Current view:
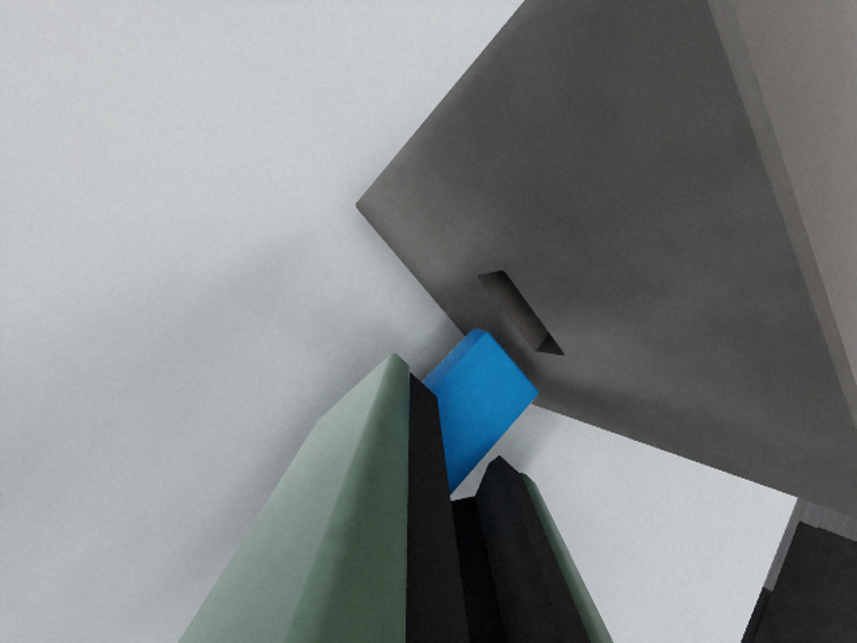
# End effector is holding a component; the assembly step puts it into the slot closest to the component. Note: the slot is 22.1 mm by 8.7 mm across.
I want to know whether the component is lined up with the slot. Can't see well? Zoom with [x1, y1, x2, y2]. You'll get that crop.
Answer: [390, 210, 640, 460]
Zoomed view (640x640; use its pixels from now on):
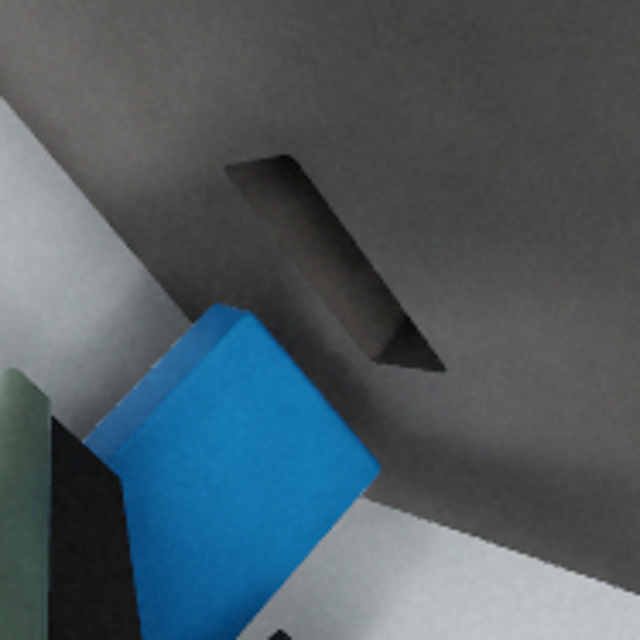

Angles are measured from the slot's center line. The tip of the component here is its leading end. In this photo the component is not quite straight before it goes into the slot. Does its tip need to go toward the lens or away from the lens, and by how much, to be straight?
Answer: Away from the lens, 7°

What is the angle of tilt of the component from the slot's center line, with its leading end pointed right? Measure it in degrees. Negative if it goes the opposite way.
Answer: 4

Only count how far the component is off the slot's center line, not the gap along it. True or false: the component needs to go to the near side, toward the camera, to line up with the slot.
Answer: True

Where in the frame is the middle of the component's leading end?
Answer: [300, 383]

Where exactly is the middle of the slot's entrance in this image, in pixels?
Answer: [334, 269]

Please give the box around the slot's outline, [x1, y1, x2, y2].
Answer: [220, 153, 450, 374]

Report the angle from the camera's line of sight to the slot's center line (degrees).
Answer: 62°

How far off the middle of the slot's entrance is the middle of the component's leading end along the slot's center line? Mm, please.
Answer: 4 mm

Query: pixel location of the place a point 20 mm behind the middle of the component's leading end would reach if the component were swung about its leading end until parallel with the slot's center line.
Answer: [162, 559]

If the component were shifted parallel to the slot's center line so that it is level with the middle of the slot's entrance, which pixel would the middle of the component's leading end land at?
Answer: [323, 355]

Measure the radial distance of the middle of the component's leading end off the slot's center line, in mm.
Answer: 15 mm
